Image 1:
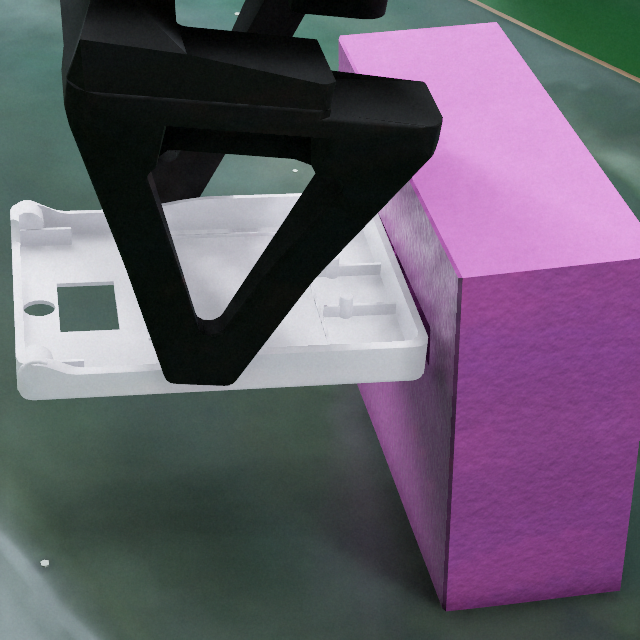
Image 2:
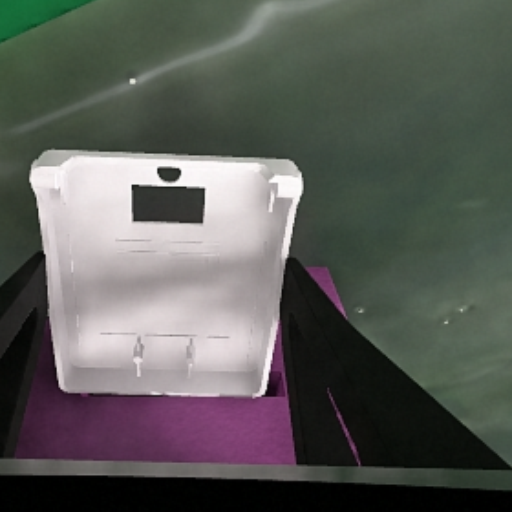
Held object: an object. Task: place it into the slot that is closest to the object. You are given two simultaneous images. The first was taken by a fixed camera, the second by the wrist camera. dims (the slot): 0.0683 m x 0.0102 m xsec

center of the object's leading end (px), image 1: [396, 279]
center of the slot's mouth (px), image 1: [393, 266]
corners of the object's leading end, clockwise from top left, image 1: [370, 191], [431, 342], [426, 378], [367, 225]
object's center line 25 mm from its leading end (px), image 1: [289, 283]
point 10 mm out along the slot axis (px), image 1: [352, 271]
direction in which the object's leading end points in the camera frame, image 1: [0.98, -0.04, 0.18]
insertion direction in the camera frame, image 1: [0.98, -0.11, 0.16]
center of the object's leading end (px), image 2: [163, 383]
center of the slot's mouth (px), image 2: [184, 383]
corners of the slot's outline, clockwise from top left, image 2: [86, 369], [281, 371], [286, 396], [80, 395]
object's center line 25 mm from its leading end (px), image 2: [164, 332]
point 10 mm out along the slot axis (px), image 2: [184, 361]
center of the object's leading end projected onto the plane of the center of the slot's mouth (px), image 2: [163, 385]
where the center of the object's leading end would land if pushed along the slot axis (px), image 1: [400, 278]
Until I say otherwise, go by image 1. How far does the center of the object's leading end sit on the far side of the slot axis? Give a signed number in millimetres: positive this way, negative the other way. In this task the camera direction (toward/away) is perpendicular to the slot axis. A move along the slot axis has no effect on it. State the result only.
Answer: -6.2
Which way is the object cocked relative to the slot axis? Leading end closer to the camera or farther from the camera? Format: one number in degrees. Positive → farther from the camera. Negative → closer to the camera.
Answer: +1
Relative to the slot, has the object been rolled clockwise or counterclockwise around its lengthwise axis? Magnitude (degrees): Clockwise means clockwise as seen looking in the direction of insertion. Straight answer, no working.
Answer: 0 degrees
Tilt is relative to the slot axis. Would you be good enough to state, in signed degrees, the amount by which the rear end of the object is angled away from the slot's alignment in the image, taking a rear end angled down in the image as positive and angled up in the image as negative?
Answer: -4°
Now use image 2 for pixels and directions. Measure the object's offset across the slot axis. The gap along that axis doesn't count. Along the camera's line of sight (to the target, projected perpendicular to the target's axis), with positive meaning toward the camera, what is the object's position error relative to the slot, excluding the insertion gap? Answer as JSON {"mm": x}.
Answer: {"mm": 0.7}
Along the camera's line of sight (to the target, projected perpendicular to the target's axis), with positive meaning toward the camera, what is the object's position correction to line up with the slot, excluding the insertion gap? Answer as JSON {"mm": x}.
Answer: {"mm": -0.7}
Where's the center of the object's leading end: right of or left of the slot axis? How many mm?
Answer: 6.9 mm left
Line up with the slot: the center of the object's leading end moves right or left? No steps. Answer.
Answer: right
